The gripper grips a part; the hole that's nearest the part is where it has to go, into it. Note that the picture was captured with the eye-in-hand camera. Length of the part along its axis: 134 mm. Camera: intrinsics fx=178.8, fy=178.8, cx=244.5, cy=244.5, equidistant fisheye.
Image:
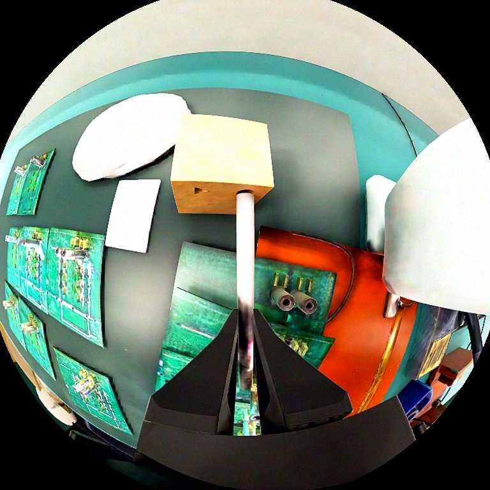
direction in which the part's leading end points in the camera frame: [0.00, -1.00, -0.04]
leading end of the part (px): (245, 194)
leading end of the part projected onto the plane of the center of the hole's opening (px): (245, 193)
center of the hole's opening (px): (246, 193)
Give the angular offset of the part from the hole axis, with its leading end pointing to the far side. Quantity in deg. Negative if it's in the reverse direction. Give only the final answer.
-7.7
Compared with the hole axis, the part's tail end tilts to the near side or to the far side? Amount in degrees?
7.7° to the far side
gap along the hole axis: 1.0 mm
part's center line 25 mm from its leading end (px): (245, 238)
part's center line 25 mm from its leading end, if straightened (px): (246, 238)
